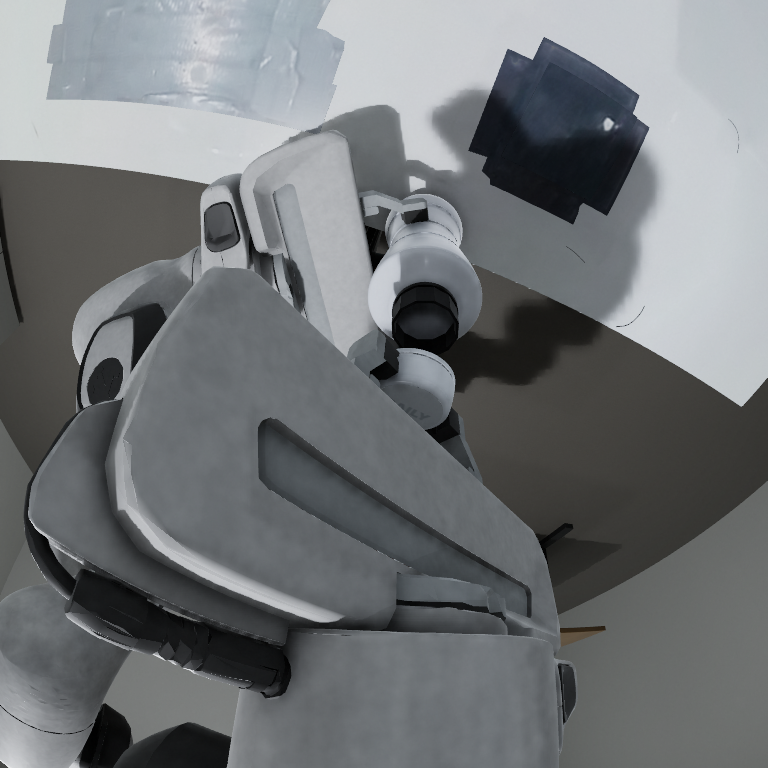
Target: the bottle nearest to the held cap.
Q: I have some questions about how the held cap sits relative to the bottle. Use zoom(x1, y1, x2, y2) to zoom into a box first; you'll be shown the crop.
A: zoom(320, 260, 510, 450)
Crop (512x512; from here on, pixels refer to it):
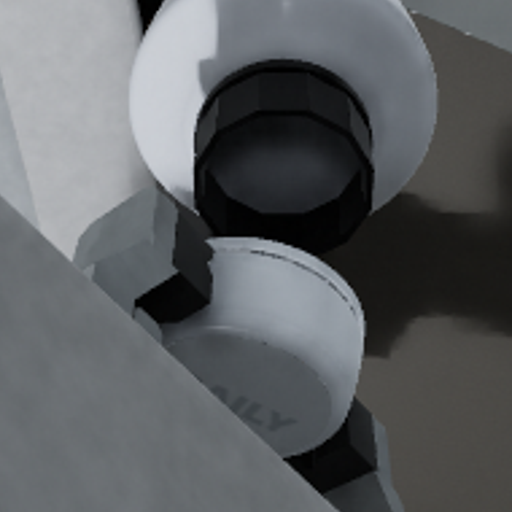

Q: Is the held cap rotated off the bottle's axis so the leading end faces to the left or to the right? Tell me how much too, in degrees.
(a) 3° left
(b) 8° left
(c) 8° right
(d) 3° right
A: c

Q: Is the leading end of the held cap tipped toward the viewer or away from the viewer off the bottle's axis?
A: Toward

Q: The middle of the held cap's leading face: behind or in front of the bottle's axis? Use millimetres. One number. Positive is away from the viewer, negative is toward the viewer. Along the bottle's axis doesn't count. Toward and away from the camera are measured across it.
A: 14.2

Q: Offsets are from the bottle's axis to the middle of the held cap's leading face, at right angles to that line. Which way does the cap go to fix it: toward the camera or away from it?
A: Toward the camera, 14.2 mm.

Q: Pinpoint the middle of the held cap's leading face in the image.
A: x=253, y=317

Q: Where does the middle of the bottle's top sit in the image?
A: x=283, y=189

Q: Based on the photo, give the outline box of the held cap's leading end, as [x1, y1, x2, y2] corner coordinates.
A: [143, 235, 365, 388]

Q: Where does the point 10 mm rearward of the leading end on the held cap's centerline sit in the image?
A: x=244, y=360

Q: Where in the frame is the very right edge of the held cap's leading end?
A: x=364, y=330

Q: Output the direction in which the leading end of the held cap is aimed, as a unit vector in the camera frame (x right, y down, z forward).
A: [0.21, -0.74, 0.64]

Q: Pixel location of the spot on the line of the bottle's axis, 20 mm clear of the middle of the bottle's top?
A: x=283, y=252

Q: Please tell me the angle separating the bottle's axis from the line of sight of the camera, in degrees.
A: 33

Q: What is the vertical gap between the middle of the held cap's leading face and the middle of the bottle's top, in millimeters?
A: 20.5

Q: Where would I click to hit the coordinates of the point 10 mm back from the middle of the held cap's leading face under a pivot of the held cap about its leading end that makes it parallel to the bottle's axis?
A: x=251, y=354

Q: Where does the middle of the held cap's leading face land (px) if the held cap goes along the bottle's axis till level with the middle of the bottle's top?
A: x=255, y=250
